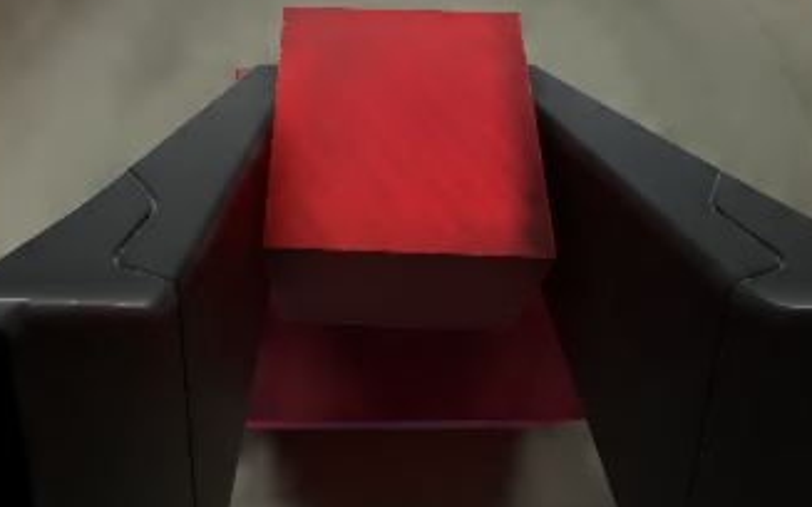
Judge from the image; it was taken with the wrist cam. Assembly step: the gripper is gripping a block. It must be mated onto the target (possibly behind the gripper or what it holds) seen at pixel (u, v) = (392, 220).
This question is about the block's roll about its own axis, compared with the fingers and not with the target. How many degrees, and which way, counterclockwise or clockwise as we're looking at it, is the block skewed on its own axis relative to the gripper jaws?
2 degrees clockwise
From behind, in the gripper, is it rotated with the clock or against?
with
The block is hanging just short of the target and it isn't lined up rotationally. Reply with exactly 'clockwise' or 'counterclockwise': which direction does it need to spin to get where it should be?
counterclockwise
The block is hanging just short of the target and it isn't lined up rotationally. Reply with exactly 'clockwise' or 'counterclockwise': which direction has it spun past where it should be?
clockwise
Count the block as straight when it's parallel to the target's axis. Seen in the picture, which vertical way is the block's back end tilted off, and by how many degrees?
Up, 7°
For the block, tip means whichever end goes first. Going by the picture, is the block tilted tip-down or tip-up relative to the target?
tip-down
